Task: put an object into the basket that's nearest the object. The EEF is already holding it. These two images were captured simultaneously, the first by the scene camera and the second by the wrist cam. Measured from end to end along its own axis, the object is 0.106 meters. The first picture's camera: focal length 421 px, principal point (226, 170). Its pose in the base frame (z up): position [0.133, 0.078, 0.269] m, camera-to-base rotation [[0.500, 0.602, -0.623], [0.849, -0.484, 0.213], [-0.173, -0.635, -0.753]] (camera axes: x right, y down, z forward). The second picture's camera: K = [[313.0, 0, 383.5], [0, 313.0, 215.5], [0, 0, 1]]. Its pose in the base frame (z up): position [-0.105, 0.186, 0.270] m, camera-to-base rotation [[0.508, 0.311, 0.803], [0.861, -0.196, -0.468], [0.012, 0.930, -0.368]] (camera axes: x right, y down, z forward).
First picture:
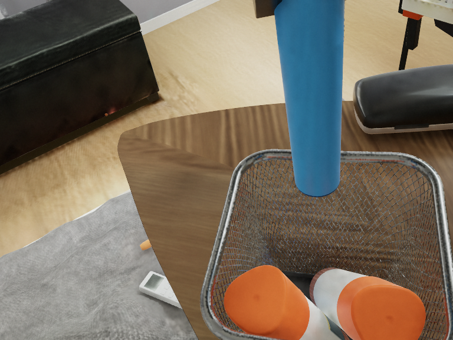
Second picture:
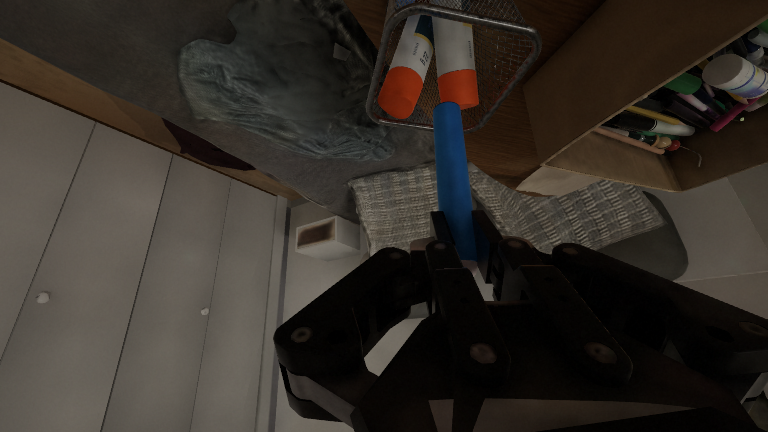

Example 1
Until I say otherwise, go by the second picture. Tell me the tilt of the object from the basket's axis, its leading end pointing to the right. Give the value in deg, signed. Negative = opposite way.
1
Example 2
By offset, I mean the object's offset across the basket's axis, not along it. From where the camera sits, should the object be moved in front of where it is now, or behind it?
behind
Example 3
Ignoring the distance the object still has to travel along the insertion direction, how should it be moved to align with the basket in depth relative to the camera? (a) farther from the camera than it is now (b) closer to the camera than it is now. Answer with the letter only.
a
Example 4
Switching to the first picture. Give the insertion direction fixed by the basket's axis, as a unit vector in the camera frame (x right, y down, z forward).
[0.17, 0.64, 0.75]
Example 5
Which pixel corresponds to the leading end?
(317, 179)
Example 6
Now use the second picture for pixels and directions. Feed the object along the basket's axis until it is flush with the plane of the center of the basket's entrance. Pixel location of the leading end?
(442, 76)
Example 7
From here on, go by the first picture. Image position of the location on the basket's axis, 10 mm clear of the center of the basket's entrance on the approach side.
(325, 223)
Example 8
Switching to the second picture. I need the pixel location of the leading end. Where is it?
(446, 111)
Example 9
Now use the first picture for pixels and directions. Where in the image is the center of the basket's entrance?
(325, 235)
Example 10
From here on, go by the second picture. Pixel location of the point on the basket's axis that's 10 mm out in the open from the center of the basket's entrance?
(444, 97)
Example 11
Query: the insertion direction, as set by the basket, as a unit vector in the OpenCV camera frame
[-0.01, -0.93, 0.37]
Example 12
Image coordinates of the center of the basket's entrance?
(443, 86)
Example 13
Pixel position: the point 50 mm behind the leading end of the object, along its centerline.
(452, 181)
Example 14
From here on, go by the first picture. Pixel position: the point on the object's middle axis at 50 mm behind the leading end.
(311, 74)
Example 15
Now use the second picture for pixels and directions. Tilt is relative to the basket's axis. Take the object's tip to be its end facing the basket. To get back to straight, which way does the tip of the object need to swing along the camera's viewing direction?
Toward the camera
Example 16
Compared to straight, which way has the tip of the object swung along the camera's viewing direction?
Away from the camera
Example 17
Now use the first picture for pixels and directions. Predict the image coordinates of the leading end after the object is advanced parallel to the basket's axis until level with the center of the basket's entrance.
(317, 219)
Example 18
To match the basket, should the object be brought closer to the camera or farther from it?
Closer
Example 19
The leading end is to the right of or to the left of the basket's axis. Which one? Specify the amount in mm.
left, 3.3 mm
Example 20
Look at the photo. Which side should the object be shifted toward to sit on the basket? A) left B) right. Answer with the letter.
B
